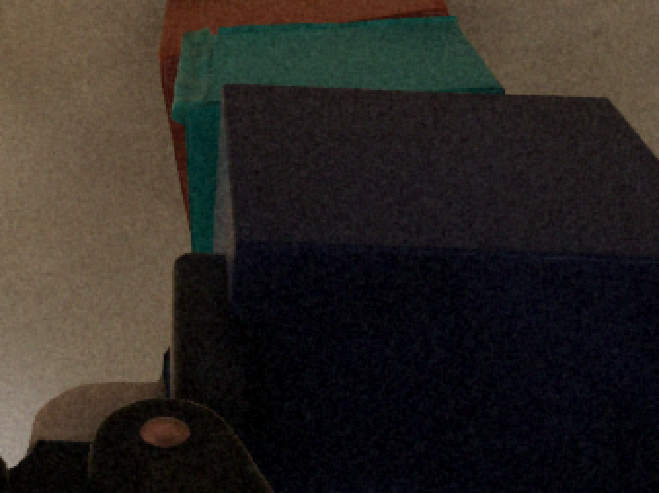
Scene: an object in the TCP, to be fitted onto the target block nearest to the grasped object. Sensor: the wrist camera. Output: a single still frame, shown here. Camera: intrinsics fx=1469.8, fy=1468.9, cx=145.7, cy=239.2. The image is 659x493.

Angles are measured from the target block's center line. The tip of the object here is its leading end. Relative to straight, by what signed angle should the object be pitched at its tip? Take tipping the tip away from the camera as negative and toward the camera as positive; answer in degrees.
-4°
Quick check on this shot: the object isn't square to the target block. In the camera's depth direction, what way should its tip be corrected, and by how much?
Away from the camera, 4°
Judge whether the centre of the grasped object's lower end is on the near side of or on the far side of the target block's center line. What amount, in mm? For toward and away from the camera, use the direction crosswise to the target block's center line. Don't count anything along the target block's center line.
0.1 mm to the near side
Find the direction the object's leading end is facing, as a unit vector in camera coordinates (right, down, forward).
[0.03, -0.41, 0.91]
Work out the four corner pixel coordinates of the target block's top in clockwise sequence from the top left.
[170, 102], [507, 84], [502, 380], [188, 392]
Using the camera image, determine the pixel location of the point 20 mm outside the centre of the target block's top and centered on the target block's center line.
[352, 299]
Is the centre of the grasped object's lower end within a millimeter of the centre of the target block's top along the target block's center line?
No
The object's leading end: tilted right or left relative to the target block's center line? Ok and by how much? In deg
0°
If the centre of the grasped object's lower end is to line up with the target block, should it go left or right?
Left
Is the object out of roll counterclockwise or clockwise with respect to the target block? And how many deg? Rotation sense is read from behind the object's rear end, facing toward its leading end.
6° clockwise
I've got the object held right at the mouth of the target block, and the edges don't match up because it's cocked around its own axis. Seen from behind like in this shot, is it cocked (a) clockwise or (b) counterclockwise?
a
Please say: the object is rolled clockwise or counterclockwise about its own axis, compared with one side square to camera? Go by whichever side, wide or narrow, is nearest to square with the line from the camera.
Clockwise
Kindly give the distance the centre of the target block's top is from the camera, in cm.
21.2 cm
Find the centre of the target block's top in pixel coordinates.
[340, 245]
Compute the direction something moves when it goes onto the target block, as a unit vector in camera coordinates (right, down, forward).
[0.05, -0.35, 0.94]
